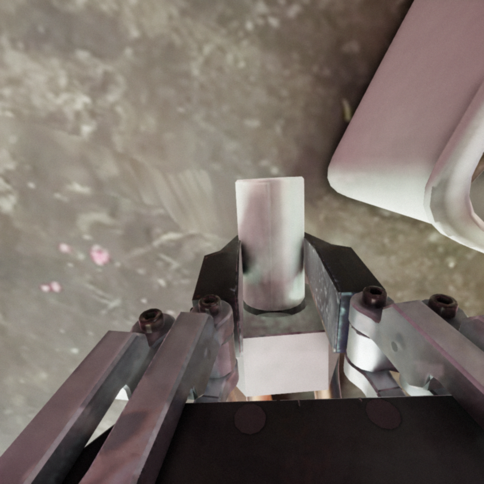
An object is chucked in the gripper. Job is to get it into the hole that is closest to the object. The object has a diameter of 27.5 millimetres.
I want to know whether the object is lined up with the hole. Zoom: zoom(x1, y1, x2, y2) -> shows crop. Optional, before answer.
zoom(150, 130, 370, 350)
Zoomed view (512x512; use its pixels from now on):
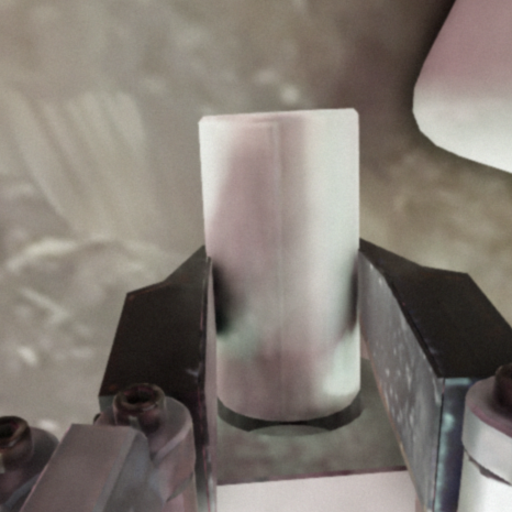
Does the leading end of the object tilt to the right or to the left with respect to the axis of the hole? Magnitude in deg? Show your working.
Leading end at x=286, y=390
50 mm back along its center line: x=277, y=122
If it were straight, that would be at x=275, y=122
The difference has a component of 2.1 px to the right
At about 5.77 px/mm, that's 2.1 / 5.77 = 0.4 mm
Its back end leans asin(0.4 / 50) = 0° that way
=> 0 deg
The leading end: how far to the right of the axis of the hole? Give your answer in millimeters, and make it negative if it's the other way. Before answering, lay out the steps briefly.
Leading end at x=286, y=390, hole at x=288, y=400
Gap along the axis ≈ 1.4 mm
Pushed straight in, it lands at x=286, y=397
Its miss has a component of 1.7 px to the left
Scale that way ≈ 5.28 px/mm
Offset = 1.7 / 5.28 = 0.3 mm
=> -0.3
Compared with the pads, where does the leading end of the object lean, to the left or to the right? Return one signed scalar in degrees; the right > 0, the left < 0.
-1
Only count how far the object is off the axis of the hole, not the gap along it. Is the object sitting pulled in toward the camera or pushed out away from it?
Pushed out away from the camera, 1.5 mm.
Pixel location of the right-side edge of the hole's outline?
x=365, y=399
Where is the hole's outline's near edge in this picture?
x=290, y=436
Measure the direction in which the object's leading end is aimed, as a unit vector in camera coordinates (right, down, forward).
[0.05, 0.97, 0.22]
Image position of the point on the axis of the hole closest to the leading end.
x=288, y=393
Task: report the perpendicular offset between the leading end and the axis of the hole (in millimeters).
1.5 mm
